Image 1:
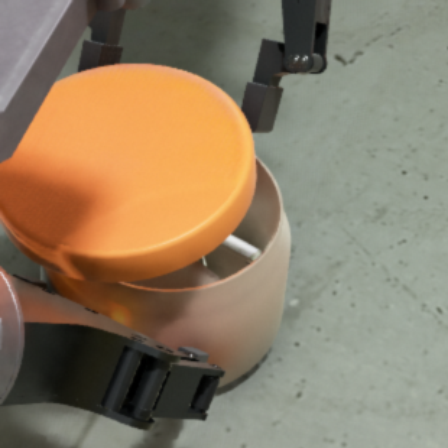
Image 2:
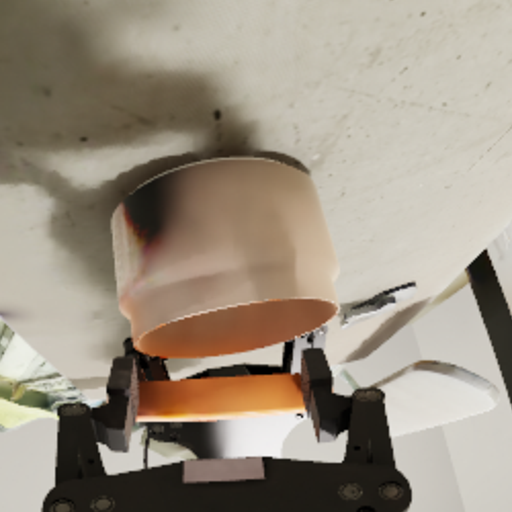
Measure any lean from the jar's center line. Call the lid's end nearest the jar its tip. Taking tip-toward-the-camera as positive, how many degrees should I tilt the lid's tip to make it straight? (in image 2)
-5 degrees

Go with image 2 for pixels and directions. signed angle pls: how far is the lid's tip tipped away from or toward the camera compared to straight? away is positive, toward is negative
-5°

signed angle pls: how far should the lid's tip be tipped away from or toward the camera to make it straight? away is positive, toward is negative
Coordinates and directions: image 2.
+5°

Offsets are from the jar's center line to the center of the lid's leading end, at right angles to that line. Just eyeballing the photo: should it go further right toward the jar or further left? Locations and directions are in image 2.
It should go further right.

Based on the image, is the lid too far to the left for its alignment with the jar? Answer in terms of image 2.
Yes

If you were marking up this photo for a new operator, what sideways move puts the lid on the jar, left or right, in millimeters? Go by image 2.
Right, 11.1 mm

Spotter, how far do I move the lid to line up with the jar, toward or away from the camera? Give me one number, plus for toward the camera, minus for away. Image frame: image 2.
+11.6 mm

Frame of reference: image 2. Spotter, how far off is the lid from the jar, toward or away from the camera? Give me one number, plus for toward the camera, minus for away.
-11.6 mm

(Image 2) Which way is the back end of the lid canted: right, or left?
It's canted left.
